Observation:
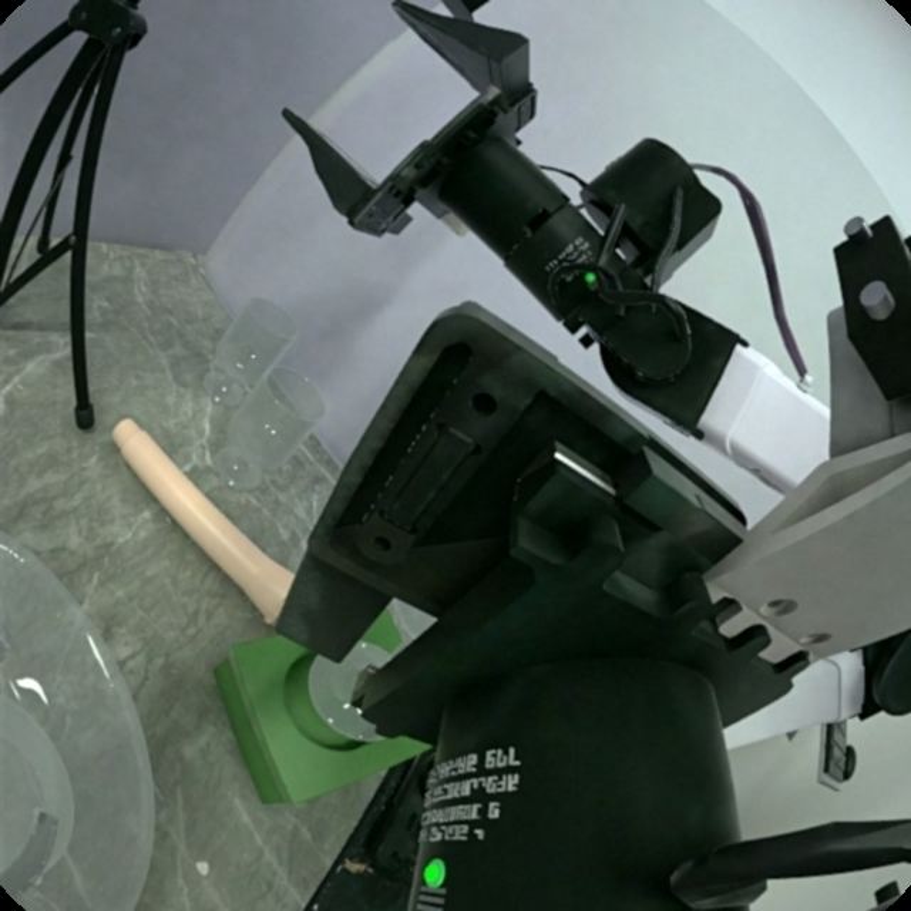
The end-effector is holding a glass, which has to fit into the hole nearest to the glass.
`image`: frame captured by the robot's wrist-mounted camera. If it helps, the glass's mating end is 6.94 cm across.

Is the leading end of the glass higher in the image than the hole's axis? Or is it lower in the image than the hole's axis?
Higher

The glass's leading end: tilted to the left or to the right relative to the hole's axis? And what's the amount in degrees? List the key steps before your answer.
Leading end at [361, 690]
50 mm back along its center line: [393, 660]
If it were straight, that would be at [390, 671]
The difference has a component of 2.0 px to the right
At about 1.75 px/mm, that's 2.0 / 1.75 = 1.1 mm
Its tail end leans asin(1.1 / 50) = 1° that way, so its leading end points to the left
Answer: Left, 1°

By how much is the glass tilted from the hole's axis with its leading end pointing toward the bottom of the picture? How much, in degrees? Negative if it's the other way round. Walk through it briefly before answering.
Leading end at [361, 690]
50 mm back along its center line: [393, 660]
If it were straight, that would be at [390, 671]
The difference has a component of 12.4 px toward the top of the picture
At about 1.69 px/mm, that's 12.4 / 1.69 = 7.3 mm
Its tail end leans asin(7.3 / 50) = 8° that way, so its leading end points toward the bottom of the picture
Answer: 8

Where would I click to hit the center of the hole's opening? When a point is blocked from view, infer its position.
[339, 696]

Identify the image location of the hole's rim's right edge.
[392, 706]

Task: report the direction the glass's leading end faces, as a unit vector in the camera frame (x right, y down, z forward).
[-0.51, 0.72, 0.48]

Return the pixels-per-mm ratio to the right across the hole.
1.5

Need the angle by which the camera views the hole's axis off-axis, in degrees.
20°

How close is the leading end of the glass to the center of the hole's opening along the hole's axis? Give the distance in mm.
Can't tell exactly at this size: roughly 0 to 26 mm. A closer look would help.

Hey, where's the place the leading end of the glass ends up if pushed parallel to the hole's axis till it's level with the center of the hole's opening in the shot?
[357, 692]
